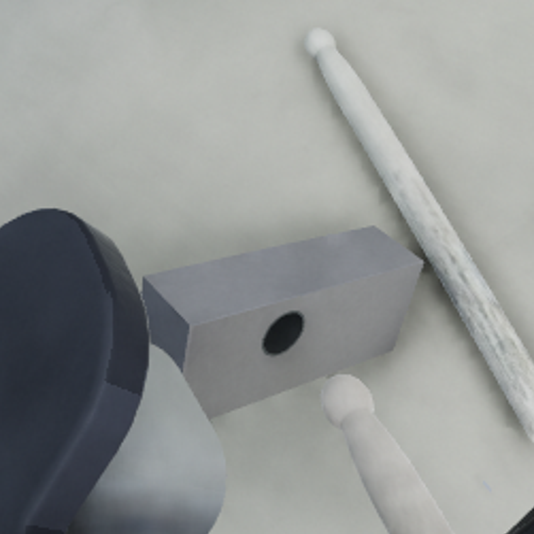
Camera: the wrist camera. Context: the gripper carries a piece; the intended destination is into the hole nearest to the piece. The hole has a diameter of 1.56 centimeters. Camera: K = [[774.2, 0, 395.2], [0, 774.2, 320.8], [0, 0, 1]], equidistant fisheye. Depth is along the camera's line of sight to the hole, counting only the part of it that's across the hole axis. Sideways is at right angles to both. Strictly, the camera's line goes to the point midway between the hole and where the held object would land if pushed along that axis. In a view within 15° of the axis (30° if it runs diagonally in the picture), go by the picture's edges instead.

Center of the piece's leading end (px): [334, 381]
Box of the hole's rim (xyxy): [264, 313, 302, 354]
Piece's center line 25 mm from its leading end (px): [367, 439]
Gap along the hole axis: 25 mm
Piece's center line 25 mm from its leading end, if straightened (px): [391, 432]
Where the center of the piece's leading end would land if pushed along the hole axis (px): [284, 334]
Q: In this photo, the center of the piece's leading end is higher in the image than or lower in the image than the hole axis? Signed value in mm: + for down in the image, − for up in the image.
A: 0
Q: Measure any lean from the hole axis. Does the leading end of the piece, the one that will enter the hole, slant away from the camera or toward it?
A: away
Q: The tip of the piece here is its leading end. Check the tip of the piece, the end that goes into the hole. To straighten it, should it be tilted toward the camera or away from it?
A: Toward the camera
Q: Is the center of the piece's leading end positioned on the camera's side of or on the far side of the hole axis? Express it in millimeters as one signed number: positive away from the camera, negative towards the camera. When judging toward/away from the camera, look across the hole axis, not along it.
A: +1
